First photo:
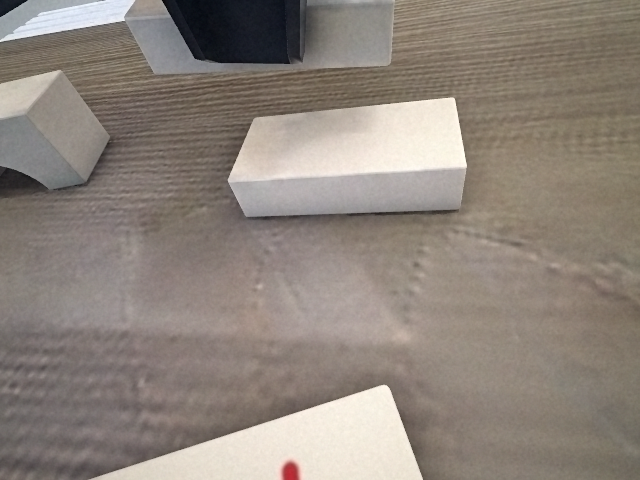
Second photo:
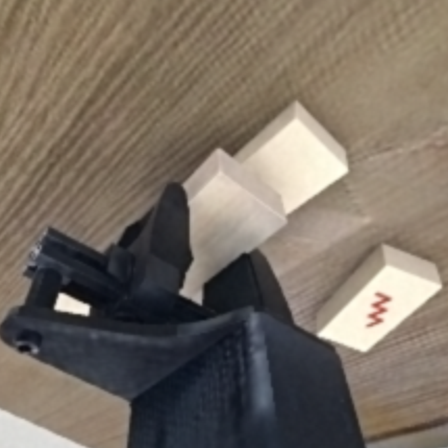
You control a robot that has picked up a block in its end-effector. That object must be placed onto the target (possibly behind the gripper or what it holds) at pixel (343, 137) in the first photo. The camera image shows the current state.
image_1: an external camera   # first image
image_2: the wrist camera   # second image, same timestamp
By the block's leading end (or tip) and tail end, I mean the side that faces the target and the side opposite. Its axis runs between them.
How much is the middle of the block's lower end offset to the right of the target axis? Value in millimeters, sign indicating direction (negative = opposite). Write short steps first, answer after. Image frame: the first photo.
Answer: Leading end at (276, 37), target at (343, 137)
Gap along the axis ≈ 21.2 mm
Pushed straight on, it lands at (295, 107)
Its miss has a component of 40.2 px to the left
Scale that way ≈ 3.42 px/mm
Offset = 40.2 / 3.42 = 11.8 mm
Answer: -11.8
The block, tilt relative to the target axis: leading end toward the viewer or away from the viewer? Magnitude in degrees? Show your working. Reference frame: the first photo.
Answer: If it were straight, the block would be seen about 70° from end-on
It's seen about 62° from end-on
Its tail end leans 70 - 62 = 8° toward the viewer, so its leading end points away from the viewer
Answer: 8 deg away
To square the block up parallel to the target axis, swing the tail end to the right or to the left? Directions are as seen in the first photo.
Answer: left
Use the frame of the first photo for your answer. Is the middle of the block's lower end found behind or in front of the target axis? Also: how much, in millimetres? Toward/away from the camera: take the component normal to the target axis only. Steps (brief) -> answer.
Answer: The first photo: leading end at (276, 37), target at (343, 137)
The second photo: leading end at (194, 224), target at (262, 193)
Let g be the gap along the axis, d the offset away from the first photo's camera, and s the offset to the right in the first photo
s ≈ -11.8 mm
In the first photo it looks 28.9 mm out along the axis: 0.82 g + 0.57 d + 0.04 s = 28.9
In the second photo it looks -24.1 mm across the axis (right is positive): -0.88 d + 0.47 s = -24.1
Solving: g = 21.2 mm, d = 21.1 mm
Answer: 21.1 mm behind
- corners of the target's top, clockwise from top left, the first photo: (252, 116), (455, 95), (469, 167), (225, 181)
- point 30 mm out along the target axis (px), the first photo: (323, 18)
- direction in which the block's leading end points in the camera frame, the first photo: [0.11, 0.52, 0.85]
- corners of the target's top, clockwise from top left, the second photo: (185, 212), (296, 116), (351, 171), (237, 251)
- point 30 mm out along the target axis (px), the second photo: (258, 244)
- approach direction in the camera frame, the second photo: [0.15, -0.69, 0.71]
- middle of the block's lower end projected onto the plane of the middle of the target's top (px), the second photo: (202, 190)
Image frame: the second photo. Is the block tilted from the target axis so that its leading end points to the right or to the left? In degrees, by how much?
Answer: 9 deg left
